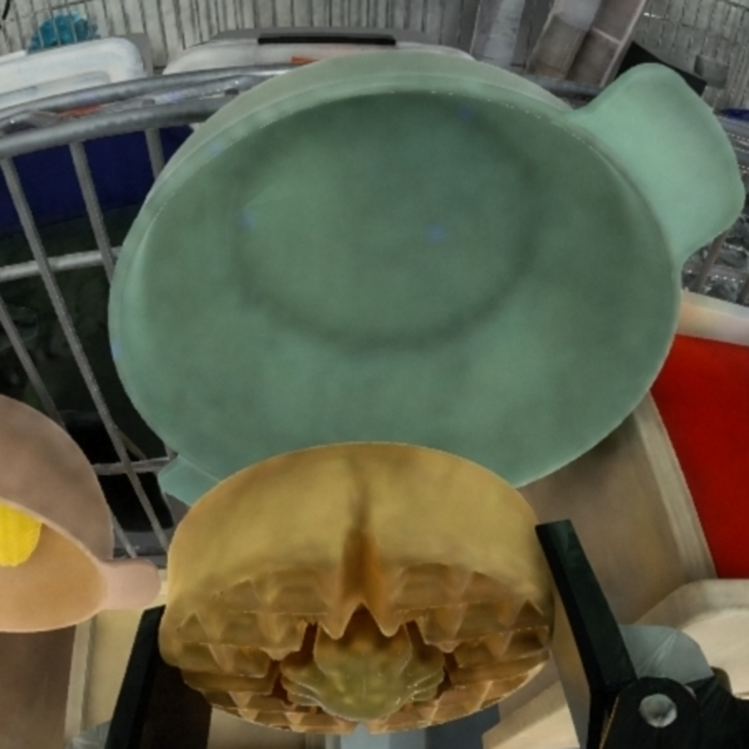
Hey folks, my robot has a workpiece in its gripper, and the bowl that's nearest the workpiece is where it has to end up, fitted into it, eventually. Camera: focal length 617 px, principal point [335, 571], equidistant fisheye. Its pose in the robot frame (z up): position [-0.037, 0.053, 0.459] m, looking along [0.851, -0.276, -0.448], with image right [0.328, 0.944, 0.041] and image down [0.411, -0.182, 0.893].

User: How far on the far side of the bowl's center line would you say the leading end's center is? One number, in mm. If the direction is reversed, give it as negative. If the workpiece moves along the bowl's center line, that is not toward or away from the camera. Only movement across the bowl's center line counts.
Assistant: 19.6
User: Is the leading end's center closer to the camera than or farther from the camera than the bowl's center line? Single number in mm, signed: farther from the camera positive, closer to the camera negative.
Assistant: 19.6
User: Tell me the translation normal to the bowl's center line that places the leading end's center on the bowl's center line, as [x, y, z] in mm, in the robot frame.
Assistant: [-16.4, 17.2, 0.0]
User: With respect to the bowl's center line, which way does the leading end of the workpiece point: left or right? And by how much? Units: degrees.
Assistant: 0°
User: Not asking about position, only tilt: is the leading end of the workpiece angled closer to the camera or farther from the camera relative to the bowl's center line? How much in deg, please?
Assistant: farther, 9°
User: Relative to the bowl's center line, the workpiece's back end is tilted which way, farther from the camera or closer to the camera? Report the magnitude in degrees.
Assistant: closer, 9°
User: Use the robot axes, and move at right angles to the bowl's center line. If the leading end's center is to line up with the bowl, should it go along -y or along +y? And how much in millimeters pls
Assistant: +y, 17.2 mm
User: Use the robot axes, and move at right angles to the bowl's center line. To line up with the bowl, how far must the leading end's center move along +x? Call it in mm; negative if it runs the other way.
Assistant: -16.4
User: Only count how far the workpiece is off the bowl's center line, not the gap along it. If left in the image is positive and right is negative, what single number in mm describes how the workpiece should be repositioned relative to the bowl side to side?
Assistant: -13.4 mm
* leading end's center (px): [356, 570]
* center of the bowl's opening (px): [402, 359]
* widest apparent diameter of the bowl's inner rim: 551 px
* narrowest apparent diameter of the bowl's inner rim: 409 px
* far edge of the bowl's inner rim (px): [408, 507]
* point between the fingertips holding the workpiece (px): [356, 577]
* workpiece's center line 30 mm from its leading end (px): [363, 710]
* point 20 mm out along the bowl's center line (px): [413, 434]
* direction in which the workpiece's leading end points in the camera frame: [-0.02, -0.81, 0.58]
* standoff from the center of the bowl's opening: 37.0 mm
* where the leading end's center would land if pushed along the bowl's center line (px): [347, 426]
